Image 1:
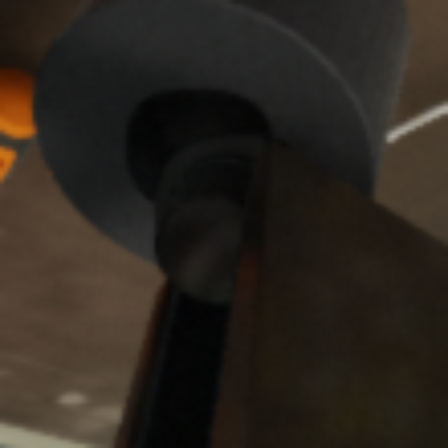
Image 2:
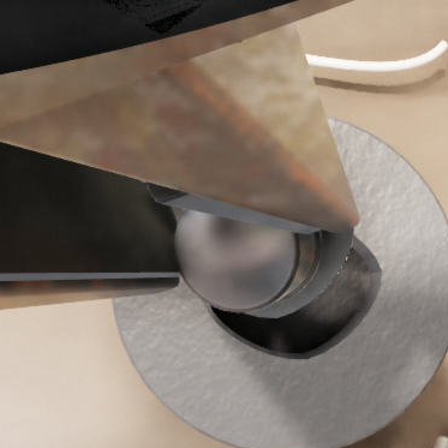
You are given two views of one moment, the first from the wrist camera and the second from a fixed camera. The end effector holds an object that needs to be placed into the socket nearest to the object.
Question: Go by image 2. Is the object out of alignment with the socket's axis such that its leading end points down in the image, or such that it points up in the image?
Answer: Up
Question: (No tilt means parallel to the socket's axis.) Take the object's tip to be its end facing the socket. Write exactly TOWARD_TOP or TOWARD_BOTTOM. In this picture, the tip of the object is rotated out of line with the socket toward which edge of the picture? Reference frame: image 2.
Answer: TOWARD_TOP
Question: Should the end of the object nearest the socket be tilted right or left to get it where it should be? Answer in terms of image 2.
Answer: left
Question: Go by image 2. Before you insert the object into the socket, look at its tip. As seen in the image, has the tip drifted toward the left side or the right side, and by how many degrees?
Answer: The right side, 14.6 degrees
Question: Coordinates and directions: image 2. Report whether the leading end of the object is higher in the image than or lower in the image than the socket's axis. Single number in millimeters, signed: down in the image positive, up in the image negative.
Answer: -6
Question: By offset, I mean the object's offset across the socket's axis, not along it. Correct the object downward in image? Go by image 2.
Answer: Yes
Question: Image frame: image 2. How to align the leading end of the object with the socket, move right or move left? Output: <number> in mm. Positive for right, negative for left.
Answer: 4
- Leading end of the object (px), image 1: (230, 205)
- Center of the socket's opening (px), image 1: (197, 153)
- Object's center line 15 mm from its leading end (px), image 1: (212, 256)
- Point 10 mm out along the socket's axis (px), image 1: (177, 197)
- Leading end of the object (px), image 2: (264, 241)
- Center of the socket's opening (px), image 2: (293, 285)
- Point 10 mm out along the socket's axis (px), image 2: (296, 284)
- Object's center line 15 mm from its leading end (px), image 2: (232, 250)
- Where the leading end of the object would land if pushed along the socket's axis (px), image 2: (264, 245)
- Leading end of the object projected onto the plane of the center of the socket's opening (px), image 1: (244, 169)
